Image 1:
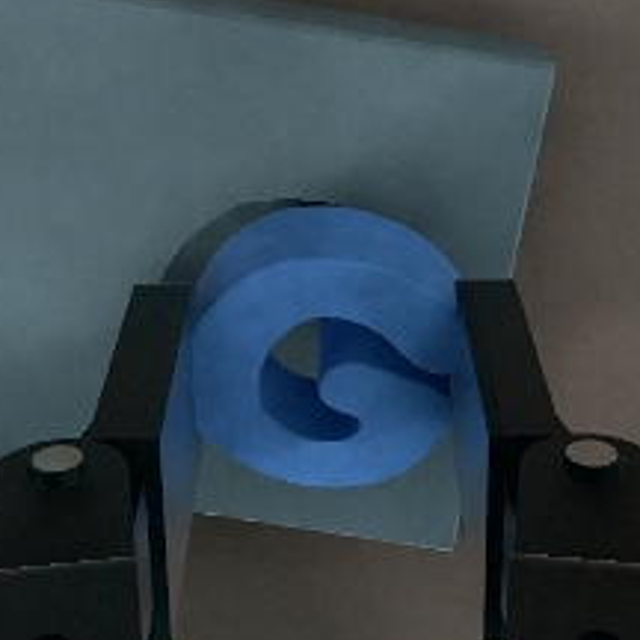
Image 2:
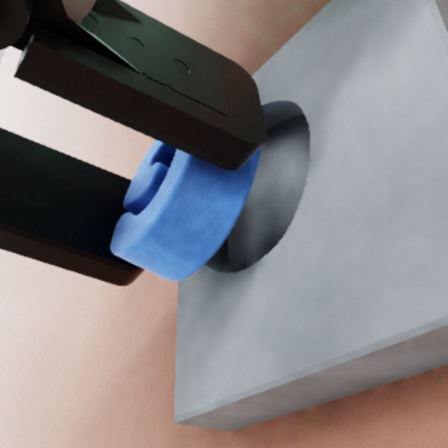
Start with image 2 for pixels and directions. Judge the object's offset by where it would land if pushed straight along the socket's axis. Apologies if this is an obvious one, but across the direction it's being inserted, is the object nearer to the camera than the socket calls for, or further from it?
nearer
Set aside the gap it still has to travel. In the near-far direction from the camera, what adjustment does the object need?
Move it farther from the camera.
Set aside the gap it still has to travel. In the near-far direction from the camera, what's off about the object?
It's too near the camera.
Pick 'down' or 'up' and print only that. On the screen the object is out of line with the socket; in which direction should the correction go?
up
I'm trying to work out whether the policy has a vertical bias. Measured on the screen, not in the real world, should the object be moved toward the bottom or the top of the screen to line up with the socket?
Top
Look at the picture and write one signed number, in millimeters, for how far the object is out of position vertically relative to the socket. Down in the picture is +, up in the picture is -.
+6 mm
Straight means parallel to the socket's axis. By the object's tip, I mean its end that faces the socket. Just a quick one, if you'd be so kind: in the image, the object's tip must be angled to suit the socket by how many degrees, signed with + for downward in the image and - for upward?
-7°
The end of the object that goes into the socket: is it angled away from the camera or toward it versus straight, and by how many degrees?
Toward the camera, 9°
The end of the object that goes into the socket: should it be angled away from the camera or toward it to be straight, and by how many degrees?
Away from the camera, 9°
